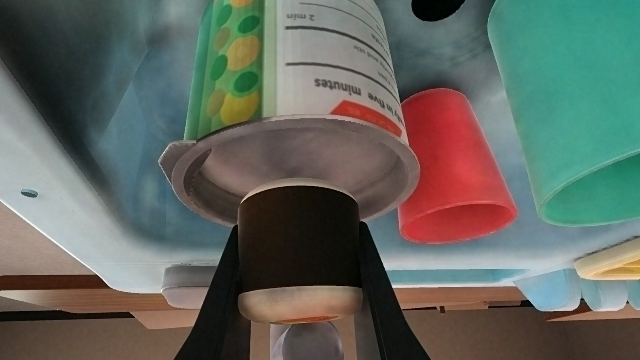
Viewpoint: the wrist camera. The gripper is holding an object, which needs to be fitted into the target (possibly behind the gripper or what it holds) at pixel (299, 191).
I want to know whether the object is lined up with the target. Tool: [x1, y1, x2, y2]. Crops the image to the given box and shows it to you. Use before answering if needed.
[130, 0, 490, 360]
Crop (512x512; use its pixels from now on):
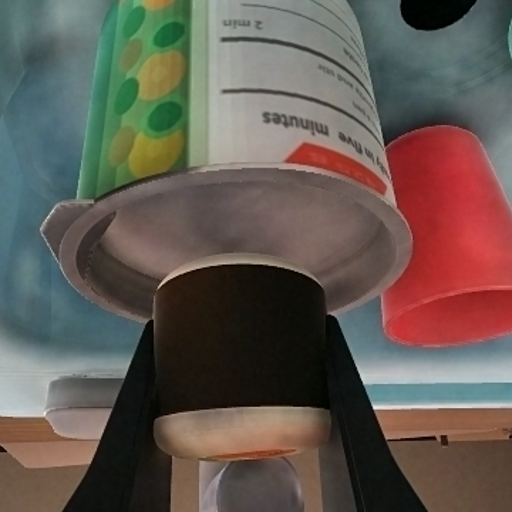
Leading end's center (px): (240, 280)
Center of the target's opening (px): (240, 273)
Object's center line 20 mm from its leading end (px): (243, 382)
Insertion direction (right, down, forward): [-0.06, -0.88, 0.47]
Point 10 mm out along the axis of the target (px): (242, 320)
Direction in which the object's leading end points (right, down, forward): [-0.06, -0.91, 0.42]
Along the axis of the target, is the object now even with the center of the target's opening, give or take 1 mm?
Yes
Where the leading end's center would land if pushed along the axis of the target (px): (240, 276)
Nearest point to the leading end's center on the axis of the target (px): (240, 277)
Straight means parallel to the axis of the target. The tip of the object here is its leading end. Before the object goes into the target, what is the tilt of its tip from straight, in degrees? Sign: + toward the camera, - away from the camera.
+4°
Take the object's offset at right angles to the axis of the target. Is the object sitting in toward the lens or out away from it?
out
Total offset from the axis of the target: 1.7 mm
